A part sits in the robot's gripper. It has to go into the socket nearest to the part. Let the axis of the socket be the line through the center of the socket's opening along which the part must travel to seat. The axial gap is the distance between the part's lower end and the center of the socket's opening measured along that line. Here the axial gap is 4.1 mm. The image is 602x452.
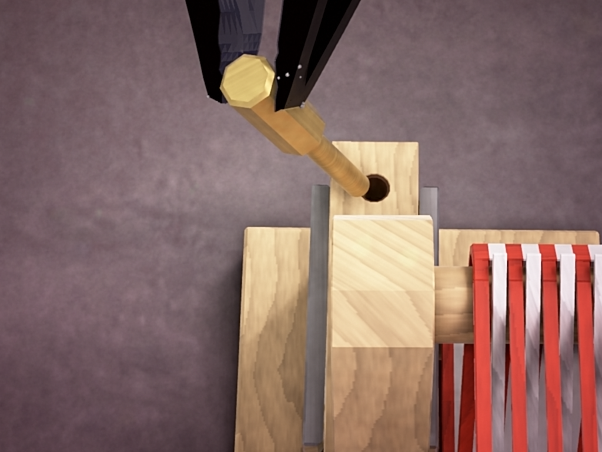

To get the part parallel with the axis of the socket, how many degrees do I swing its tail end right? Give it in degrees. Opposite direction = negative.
18
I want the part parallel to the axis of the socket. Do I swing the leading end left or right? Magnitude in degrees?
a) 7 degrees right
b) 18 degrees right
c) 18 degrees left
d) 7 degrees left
c
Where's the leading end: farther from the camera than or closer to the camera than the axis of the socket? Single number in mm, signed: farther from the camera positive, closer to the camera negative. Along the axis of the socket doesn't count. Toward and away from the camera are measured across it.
-2
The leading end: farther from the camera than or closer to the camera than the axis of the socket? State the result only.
closer
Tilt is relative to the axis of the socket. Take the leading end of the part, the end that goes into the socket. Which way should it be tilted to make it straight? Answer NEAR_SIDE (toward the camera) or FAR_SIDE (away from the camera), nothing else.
NEAR_SIDE
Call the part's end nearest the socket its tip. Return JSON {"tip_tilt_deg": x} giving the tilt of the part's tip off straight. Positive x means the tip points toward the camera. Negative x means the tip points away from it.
{"tip_tilt_deg": -8}
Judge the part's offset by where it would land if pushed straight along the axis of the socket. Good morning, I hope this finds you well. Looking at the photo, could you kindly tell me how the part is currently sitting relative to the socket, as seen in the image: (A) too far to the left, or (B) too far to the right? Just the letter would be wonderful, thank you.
A
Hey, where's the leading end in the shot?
(359, 187)
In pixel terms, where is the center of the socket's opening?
(374, 187)
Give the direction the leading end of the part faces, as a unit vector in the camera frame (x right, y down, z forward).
[0.34, 0.28, 0.90]
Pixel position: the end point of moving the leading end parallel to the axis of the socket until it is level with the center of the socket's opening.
(359, 194)
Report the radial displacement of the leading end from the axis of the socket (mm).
4 mm
